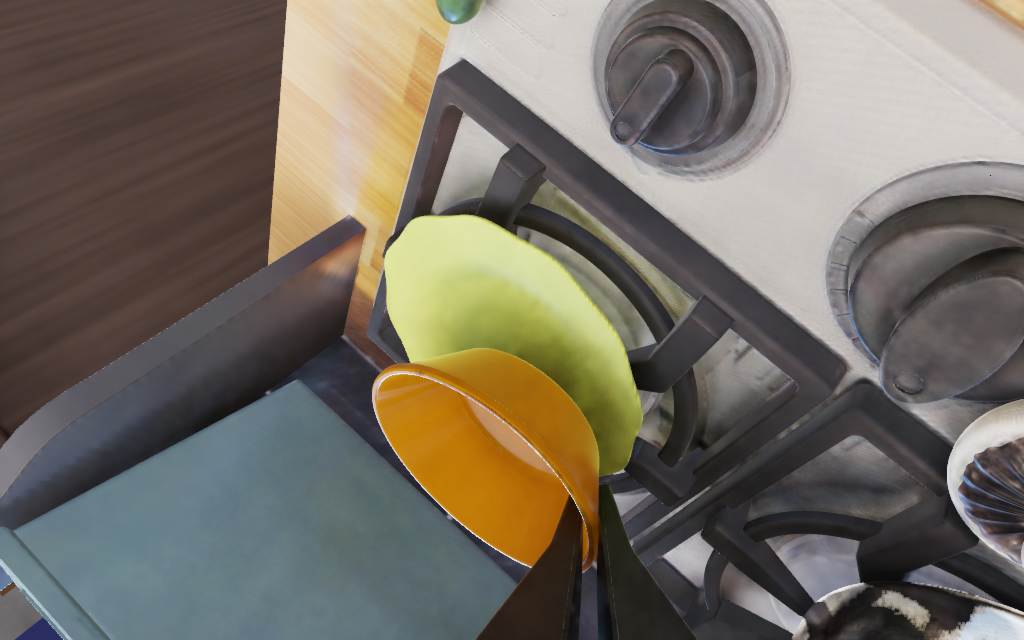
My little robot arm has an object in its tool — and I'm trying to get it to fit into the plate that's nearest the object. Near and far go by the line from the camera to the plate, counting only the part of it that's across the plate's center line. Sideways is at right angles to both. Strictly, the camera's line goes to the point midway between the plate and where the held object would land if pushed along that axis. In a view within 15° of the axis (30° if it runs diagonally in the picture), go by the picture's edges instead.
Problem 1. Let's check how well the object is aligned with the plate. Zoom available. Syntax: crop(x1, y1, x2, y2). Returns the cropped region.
crop(300, 90, 850, 640)
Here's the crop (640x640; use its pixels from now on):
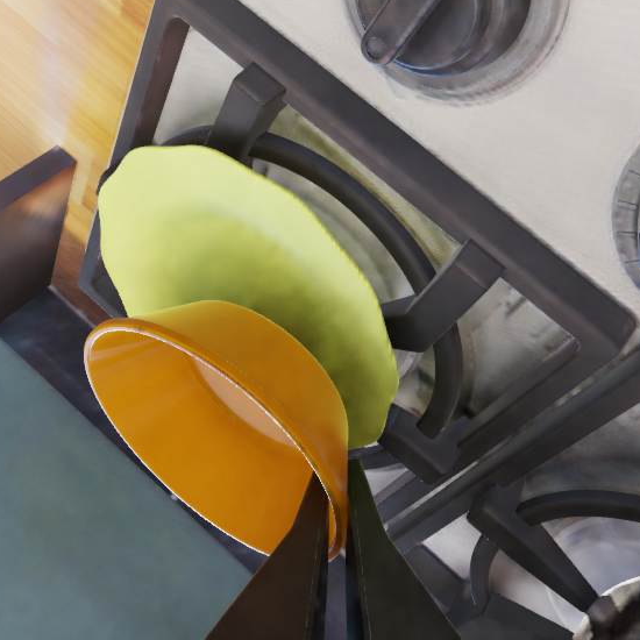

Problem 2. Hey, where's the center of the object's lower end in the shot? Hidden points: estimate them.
(264, 376)

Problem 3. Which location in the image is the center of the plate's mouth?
(229, 315)

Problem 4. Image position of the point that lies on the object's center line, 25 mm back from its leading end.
(206, 445)

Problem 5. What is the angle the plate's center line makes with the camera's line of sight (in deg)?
55°

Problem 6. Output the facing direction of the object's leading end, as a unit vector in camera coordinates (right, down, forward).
[0.58, -0.61, 0.54]

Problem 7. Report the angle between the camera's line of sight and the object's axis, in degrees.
62°

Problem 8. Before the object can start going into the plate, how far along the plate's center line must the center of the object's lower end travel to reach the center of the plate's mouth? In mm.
6.3 mm

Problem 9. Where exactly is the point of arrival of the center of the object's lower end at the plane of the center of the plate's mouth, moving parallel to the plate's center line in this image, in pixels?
(277, 362)

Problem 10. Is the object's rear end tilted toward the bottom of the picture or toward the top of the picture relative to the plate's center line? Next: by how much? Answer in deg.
down, 4°

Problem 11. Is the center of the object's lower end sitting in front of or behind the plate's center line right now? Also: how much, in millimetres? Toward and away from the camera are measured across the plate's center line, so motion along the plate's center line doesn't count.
in front, 0.6 mm
